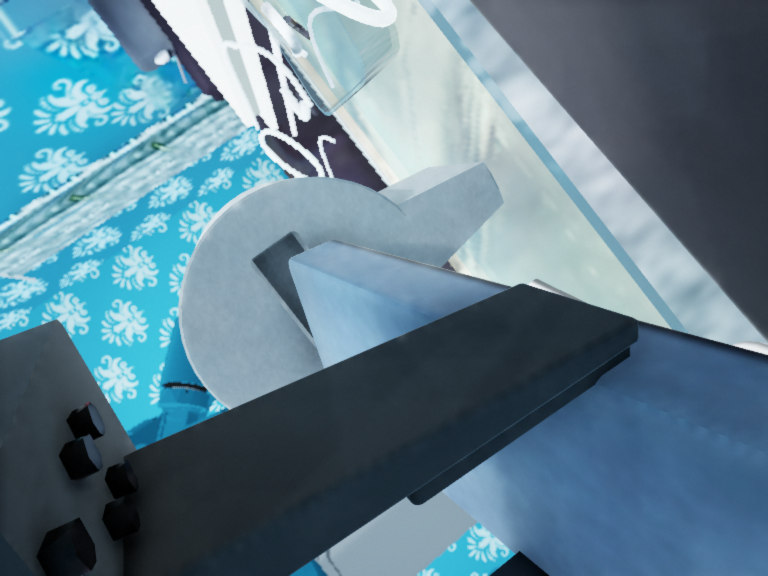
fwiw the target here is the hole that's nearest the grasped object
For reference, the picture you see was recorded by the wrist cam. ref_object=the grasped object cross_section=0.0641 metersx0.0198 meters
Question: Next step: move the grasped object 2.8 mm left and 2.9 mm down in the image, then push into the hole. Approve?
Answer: Not yet. That move goes the wrong way. Swing the grasped object's rear end 15° left, pivoting on its leading end. Roll it 16° counterclockwise, as seen from its rear end. Shift the grasped object 2.8 mm left and 2.9 mm up in the image. Then guide it straight in.
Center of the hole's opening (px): [321, 311]
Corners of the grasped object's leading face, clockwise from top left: [285, 260], [332, 240], [371, 374], [333, 397]
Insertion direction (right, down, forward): [-0.32, -0.21, 0.92]
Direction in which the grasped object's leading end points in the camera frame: [-0.56, -0.21, 0.80]
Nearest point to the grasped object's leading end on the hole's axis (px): [325, 316]
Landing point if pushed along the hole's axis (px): [328, 318]
